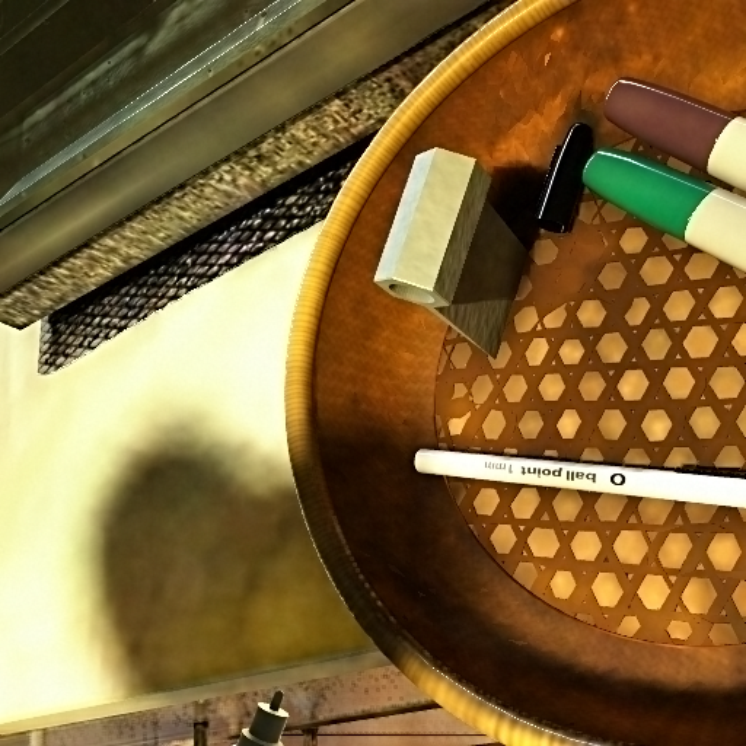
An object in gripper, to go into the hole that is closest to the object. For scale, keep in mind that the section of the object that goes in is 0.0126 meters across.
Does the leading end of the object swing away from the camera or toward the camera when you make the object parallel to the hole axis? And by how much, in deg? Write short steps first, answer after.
Leading end at (280, 690)
10 mm back along its center line: (267, 726)
If it were straight, that would be at (268, 726)
The difference has a component of 0.0 px toward the camera
At about 0.99 px/mm, that's 0.0 / 0.99 = 0.0 mm
Its tail end leans asin(0.0 / 10) = 0° that way
Answer: 0°
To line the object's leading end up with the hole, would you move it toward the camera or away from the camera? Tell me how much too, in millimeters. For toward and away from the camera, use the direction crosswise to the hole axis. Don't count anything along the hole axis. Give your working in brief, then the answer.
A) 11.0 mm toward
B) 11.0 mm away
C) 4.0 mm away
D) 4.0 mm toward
Leading end at (280, 690), hole at (411, 293)
Gap along the axis ≈ 120.3 mm
Pushed straight in, it lands at (414, 291)
Its miss has a component of 3.2 px toward the camera
Scale that way ≈ 0.81 px/mm
Offset = 3.2 / 0.81 = 4.0 mm
Answer: C
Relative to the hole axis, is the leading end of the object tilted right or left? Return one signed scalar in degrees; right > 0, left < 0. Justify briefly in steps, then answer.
Leading end at (280, 690)
10 mm back along its center line: (267, 726)
If it were straight, that would be at (268, 726)
The difference has a component of 1.8 px left
At about 3.61 px/mm, that's 1.8 / 3.61 = 0.5 mm
Its tail end leans asin(0.5 / 10) = 3° that way, so its leading end points right
Answer: +3
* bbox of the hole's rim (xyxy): [388, 284, 434, 302]
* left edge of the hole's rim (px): (388, 286)
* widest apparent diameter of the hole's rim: 48 px
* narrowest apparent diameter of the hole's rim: 12 px
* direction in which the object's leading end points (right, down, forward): [0.36, -0.92, 0.15]
